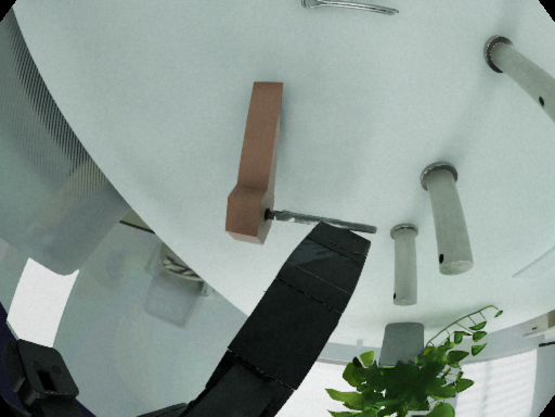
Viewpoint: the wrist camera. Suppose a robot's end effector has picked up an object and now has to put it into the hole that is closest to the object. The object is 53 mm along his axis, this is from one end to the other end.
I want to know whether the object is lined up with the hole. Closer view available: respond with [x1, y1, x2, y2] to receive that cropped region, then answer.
[240, 170, 350, 280]
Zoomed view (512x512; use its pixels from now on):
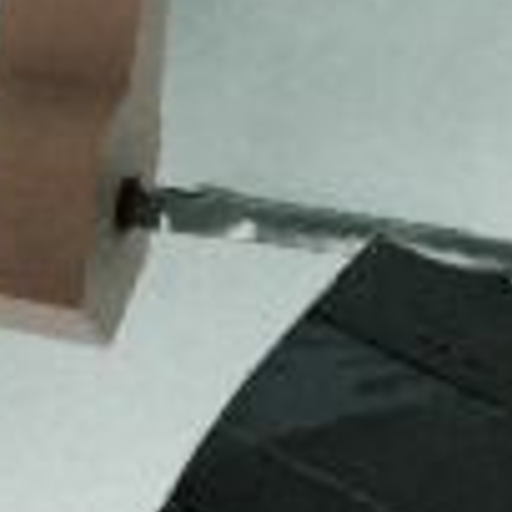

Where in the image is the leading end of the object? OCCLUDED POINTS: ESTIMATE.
(130, 203)

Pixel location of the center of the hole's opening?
(126, 206)

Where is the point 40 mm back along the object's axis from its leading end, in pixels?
(509, 260)

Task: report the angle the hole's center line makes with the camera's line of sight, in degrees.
76.7 deg

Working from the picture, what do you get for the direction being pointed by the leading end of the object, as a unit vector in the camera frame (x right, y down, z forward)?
[-0.97, -0.14, 0.18]

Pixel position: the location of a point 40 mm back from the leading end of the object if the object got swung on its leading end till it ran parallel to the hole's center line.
(509, 264)

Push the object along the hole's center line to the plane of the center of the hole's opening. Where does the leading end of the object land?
(120, 202)

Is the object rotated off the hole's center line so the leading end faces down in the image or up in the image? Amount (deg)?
down, 0.5 deg

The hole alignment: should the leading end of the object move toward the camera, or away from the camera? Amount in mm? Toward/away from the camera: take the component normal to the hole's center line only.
Hard to tell from this view: probably between 2 mm toward and 8 mm away. A closer look or another angle would help.
